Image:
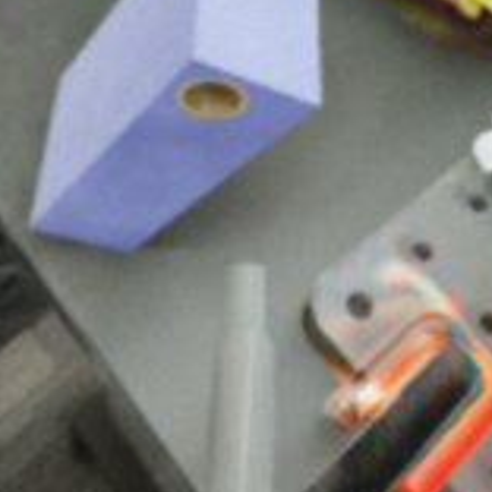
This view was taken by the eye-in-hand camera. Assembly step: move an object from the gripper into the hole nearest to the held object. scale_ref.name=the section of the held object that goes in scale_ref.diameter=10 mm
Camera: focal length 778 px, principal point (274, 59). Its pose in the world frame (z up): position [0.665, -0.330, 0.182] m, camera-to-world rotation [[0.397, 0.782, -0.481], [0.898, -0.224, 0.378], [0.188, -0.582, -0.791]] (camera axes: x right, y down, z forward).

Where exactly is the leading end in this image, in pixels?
(247, 270)
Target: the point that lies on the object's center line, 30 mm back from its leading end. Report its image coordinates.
(238, 463)
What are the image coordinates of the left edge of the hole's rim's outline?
(182, 97)
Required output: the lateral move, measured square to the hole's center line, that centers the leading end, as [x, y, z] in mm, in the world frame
[-3.4, -7.4, 0.8]
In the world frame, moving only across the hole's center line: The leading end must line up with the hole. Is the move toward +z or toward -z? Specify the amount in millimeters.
+z, 0.8 mm
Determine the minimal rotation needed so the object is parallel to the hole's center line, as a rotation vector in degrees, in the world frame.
[0, 0, 1]
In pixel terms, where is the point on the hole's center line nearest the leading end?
(200, 264)
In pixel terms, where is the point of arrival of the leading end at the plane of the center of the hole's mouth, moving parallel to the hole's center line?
(252, 105)
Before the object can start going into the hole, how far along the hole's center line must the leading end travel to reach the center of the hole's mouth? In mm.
33.8 mm
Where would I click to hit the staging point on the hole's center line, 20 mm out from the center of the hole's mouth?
(205, 191)
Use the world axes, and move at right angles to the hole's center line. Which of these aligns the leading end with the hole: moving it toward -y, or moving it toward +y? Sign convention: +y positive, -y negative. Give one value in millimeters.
-7.4
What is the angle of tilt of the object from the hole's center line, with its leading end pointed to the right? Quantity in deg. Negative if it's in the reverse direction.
1.0
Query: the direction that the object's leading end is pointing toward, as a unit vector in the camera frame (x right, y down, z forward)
[0.03, -0.80, 0.60]
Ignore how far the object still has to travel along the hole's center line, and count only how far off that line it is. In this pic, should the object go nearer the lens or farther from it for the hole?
Nearer
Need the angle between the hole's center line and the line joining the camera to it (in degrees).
56.6°
